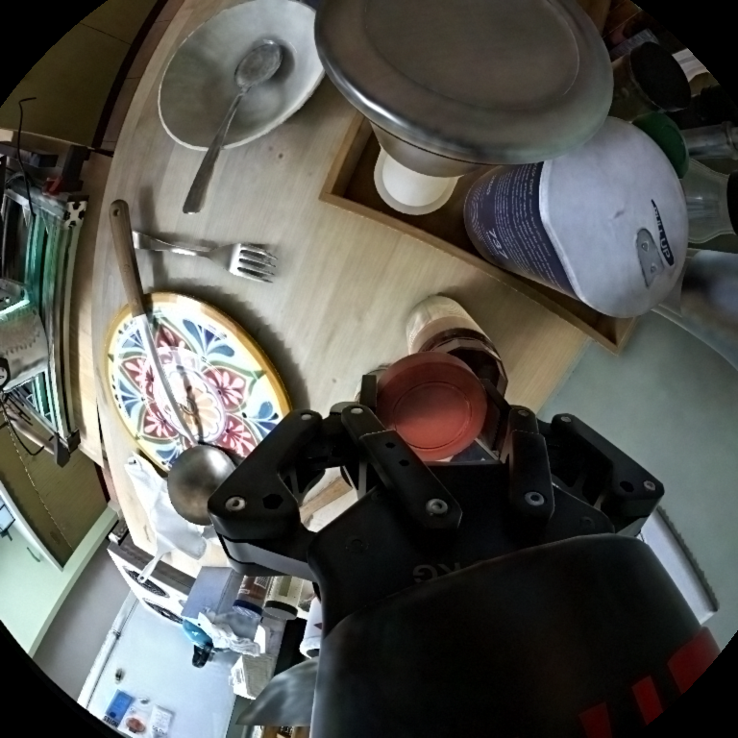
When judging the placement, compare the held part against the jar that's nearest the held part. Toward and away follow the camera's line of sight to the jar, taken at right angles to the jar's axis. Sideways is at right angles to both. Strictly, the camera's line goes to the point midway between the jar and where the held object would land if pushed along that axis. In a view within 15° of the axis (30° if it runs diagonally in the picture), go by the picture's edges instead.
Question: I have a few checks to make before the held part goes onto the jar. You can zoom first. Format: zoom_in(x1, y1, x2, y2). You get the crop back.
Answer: zoom_in(280, 240, 560, 520)
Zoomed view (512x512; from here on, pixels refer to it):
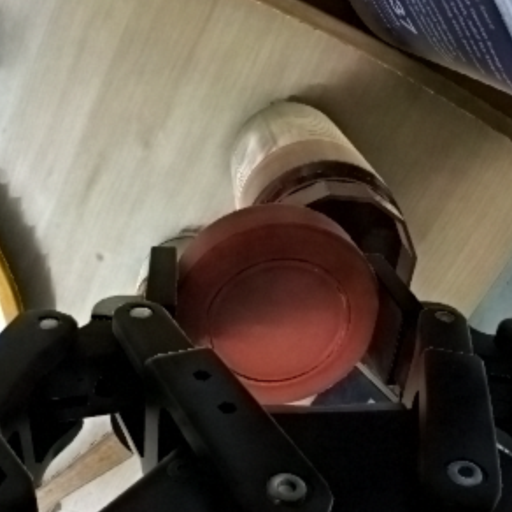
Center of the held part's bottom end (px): [269, 296]
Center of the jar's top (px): [338, 272]
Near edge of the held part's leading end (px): [240, 208]
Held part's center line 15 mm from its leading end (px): [278, 326]
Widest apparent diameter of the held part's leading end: 198 px
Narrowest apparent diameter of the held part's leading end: 169 px
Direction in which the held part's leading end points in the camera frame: [0.00, -0.40, 0.91]
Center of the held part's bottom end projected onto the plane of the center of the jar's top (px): [266, 280]
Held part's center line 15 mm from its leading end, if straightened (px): [274, 327]
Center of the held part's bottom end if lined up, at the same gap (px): [344, 288]
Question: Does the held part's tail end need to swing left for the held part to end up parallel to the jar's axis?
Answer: Yes
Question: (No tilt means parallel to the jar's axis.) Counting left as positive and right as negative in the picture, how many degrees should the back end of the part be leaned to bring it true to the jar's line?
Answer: 4°
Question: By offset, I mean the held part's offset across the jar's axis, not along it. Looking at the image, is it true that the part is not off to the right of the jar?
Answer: Yes
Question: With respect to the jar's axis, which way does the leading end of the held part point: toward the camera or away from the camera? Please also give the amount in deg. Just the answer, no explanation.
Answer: 0 degrees
